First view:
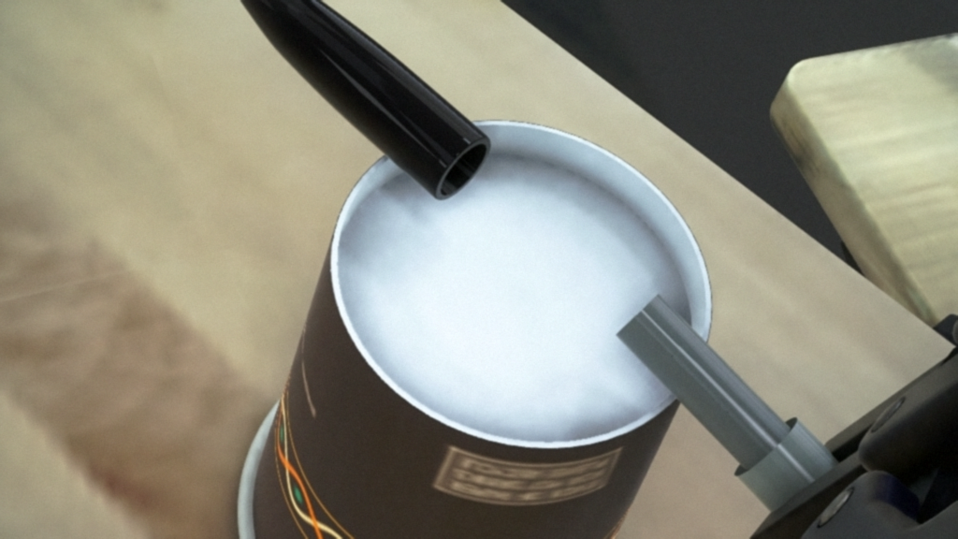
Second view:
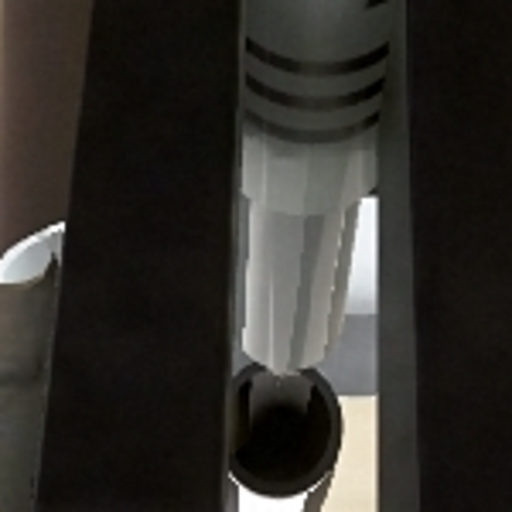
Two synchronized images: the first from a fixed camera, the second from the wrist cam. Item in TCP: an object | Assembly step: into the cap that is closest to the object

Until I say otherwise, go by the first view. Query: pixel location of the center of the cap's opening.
x=463, y=169
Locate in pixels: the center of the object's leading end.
x=636, y=314
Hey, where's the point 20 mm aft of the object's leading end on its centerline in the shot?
x=732, y=412
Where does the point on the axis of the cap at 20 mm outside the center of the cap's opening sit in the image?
x=557, y=251
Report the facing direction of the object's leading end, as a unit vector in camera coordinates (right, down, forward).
[-0.69, -0.72, 0.12]
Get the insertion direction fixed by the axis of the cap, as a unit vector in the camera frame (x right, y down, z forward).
[-0.72, -0.65, 0.25]
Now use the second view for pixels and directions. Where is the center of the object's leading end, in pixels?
x=287, y=314
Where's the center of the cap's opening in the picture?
x=278, y=424
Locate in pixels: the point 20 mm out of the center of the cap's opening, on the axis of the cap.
x=287, y=366
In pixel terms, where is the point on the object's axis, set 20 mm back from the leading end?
x=298, y=182
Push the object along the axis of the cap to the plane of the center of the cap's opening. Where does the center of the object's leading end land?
x=271, y=426
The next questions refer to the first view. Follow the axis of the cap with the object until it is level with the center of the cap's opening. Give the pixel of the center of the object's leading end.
x=467, y=166
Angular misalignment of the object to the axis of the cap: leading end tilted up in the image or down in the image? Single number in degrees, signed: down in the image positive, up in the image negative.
-5
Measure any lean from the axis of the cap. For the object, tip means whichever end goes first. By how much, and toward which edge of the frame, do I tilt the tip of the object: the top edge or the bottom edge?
5° toward the bottom edge
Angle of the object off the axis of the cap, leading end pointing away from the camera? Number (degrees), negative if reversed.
-7
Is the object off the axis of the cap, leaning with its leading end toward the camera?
yes
